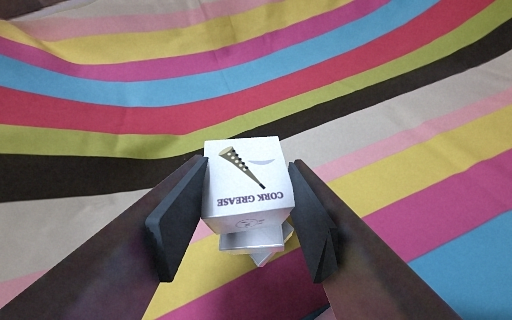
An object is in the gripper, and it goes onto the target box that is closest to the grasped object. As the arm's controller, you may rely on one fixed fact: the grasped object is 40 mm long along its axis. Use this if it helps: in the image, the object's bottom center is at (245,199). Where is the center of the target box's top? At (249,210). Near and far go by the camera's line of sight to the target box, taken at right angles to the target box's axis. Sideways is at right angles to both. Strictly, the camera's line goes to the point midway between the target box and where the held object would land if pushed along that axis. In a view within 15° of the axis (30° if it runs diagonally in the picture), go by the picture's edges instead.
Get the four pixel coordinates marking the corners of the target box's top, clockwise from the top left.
(223,183), (275,177), (285,246), (217,251)
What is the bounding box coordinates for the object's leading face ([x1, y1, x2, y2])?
[215, 171, 280, 235]
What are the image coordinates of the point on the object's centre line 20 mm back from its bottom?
(245,186)
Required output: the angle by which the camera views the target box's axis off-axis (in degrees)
19.5
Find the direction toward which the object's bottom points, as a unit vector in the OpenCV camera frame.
[-0.06, 0.57, 0.82]
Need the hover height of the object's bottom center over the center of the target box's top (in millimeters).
4.3
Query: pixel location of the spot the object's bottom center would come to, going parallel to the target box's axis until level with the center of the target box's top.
(246,201)
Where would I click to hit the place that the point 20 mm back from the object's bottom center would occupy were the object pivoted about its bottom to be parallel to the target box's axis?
(239,186)
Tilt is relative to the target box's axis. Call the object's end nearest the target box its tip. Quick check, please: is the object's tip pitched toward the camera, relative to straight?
No
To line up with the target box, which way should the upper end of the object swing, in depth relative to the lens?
Away from the lens
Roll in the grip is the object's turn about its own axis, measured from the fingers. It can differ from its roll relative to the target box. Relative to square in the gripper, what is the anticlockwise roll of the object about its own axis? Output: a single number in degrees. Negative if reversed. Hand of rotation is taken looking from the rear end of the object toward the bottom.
9.0
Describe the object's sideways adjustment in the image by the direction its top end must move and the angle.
Left, 9.6°
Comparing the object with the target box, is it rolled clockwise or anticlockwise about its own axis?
anticlockwise
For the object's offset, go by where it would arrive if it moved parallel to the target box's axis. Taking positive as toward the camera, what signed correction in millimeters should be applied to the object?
+6.7 mm
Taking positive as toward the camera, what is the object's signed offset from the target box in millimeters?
-6.7 mm
